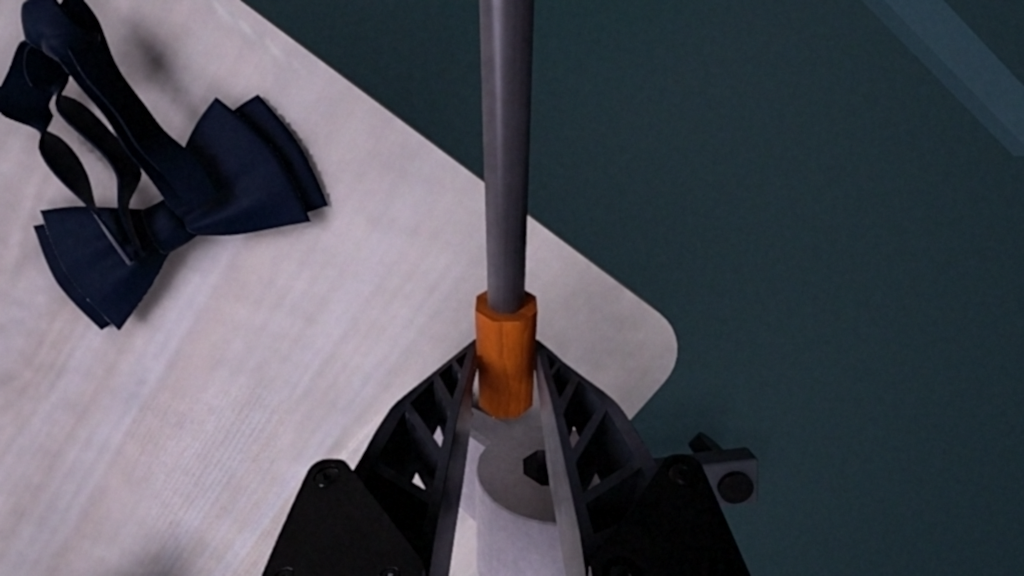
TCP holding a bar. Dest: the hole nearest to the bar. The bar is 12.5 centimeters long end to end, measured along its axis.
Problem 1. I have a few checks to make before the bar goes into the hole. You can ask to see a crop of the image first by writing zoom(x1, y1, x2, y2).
zoom(310, 180, 690, 560)
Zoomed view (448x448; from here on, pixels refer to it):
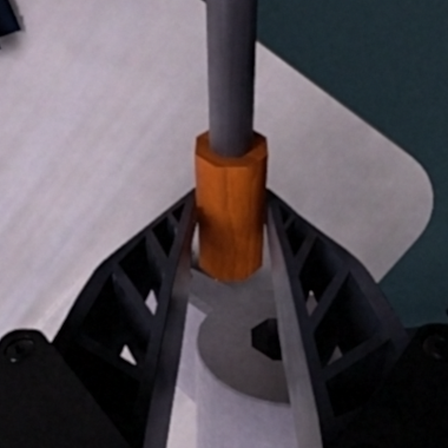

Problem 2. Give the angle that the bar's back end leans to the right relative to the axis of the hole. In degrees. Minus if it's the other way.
1

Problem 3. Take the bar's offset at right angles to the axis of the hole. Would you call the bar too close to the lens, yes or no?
Yes

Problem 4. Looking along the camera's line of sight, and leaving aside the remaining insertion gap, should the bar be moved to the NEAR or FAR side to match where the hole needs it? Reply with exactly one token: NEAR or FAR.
FAR

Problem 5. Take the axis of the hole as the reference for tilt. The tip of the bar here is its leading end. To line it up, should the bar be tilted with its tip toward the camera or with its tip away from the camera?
Tilt it 20° with its tip toward the camera.

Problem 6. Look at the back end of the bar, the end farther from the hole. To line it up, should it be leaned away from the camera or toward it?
Away

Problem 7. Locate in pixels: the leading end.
(231, 256)

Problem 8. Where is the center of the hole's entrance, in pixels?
(284, 337)

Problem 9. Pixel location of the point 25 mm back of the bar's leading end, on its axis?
(231, 188)

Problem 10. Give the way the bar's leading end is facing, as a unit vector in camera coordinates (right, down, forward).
[-0.01, 0.82, 0.58]

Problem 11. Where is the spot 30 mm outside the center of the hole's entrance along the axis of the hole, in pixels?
(288, 245)

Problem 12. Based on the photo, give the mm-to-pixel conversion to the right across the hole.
3.4

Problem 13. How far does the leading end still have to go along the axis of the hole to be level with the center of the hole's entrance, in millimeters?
27.3 mm

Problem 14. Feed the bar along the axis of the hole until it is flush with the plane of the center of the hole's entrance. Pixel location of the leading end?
(229, 341)

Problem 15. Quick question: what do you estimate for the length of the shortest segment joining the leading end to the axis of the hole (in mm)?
16.1 mm
